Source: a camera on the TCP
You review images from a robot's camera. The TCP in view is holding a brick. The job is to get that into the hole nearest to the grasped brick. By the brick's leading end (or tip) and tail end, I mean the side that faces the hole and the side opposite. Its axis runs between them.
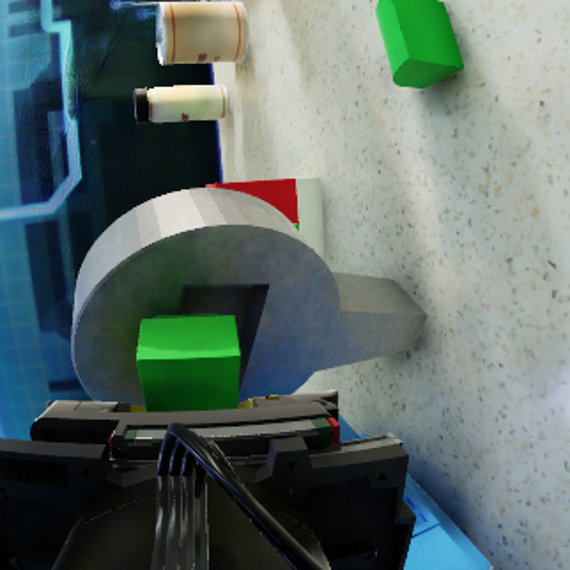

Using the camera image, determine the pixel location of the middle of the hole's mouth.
[213, 351]
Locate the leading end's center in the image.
[191, 369]
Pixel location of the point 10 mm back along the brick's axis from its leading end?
[192, 388]
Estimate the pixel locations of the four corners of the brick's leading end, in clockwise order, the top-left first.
[150, 315], [225, 311], [224, 410], [164, 412]
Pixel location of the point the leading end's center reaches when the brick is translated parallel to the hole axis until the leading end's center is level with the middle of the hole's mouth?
[190, 364]
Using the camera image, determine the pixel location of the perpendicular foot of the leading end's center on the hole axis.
[215, 356]
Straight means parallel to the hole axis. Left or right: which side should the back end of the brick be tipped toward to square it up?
Right
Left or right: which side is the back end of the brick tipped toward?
Left
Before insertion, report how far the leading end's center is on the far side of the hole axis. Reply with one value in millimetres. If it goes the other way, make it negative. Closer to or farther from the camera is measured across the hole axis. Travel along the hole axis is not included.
3.3
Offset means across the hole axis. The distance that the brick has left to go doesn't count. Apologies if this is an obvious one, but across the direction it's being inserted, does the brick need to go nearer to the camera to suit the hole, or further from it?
nearer
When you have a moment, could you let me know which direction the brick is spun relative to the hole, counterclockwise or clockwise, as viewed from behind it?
Counterclockwise
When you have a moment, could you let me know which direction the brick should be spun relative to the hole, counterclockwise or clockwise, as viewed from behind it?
Clockwise
